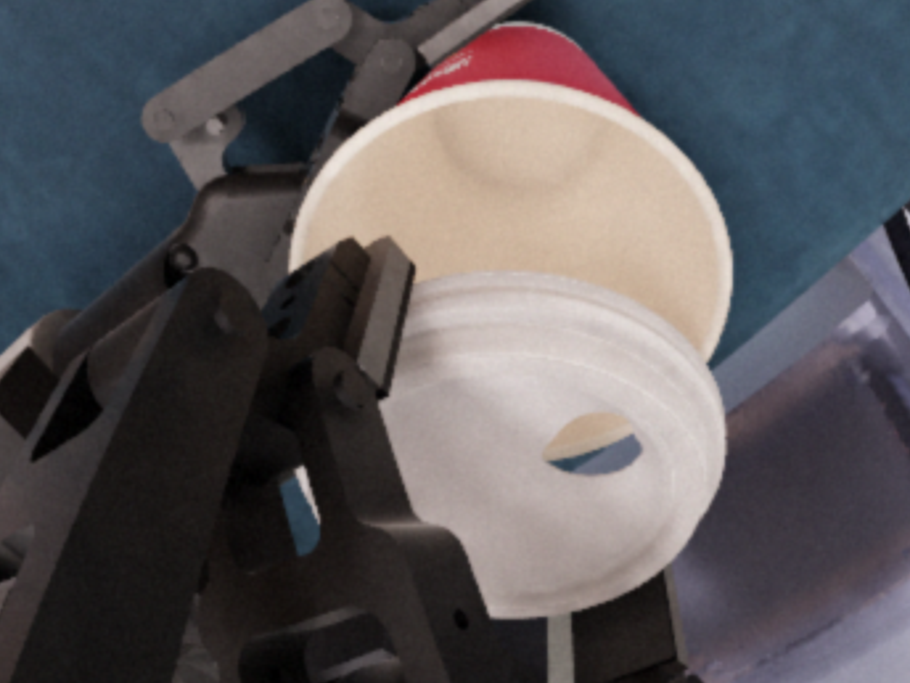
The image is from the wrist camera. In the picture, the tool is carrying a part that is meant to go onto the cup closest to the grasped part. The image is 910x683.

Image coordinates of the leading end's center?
(507, 454)

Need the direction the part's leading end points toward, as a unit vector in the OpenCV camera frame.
[0.03, -0.38, 0.92]

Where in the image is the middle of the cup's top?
(509, 302)

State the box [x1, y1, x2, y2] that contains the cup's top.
[290, 84, 730, 465]

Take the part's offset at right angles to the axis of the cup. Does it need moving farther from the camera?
No.

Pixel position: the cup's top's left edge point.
(287, 289)

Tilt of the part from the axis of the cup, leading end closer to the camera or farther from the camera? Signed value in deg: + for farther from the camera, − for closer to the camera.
-1

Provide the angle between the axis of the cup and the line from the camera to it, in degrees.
32

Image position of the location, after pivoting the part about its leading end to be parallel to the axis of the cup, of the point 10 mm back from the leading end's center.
(505, 491)

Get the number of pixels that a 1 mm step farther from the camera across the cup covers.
4.8

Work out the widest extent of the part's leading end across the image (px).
431

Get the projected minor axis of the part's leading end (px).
309

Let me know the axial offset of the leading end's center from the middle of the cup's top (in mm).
5

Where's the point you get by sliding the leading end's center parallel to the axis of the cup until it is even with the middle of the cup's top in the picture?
(508, 435)
